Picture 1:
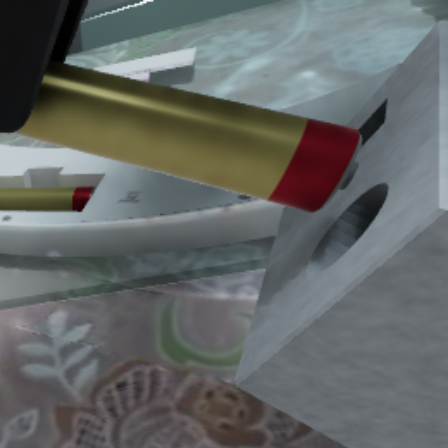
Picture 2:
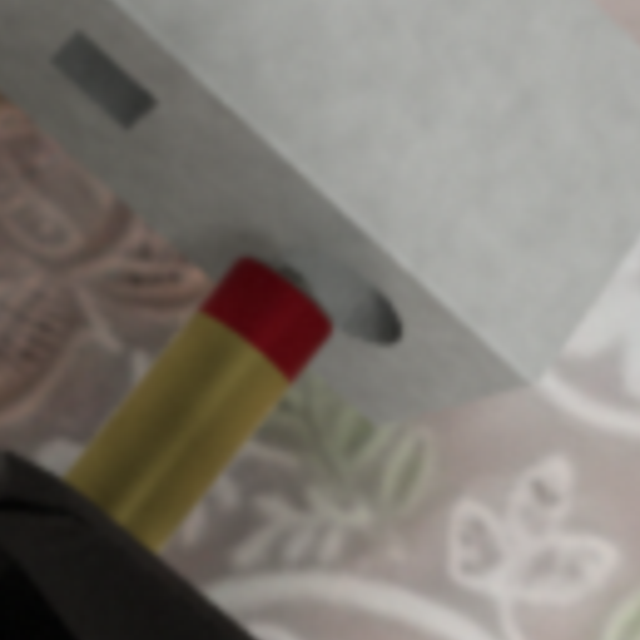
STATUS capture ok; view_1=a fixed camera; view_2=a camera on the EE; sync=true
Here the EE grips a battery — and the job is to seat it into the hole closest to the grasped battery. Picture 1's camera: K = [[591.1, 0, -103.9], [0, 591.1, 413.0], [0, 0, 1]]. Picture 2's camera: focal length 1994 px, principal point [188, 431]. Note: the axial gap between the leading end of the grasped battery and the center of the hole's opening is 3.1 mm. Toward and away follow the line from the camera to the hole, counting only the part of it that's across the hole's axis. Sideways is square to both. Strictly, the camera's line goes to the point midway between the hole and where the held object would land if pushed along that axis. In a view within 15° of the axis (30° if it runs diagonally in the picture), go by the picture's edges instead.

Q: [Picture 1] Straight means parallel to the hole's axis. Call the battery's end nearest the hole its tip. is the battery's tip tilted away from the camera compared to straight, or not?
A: no

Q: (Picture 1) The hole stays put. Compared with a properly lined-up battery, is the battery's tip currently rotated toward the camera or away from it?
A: The tip is rotated 3° toward the camera.

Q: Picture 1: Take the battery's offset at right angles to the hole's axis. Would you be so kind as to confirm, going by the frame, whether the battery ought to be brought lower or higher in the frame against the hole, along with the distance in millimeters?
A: Lower, 5 mm

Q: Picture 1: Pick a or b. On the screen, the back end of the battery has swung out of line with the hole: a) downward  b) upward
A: a

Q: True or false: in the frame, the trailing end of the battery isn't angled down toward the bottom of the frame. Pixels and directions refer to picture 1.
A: False
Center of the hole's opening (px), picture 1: [345, 230]
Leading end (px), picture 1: [350, 176]
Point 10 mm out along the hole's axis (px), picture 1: [272, 194]
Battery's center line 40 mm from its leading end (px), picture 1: [50, 103]
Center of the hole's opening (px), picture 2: [340, 296]
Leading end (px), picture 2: [298, 278]
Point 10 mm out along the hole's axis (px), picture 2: [275, 382]
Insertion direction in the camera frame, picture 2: [0.58, -0.76, 0.30]
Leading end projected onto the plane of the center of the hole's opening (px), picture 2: [319, 251]
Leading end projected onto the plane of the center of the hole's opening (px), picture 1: [373, 187]

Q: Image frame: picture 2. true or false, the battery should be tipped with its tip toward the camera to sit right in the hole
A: false

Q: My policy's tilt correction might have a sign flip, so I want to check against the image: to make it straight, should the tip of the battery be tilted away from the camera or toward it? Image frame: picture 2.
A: The tip should be tilted away from the camera.
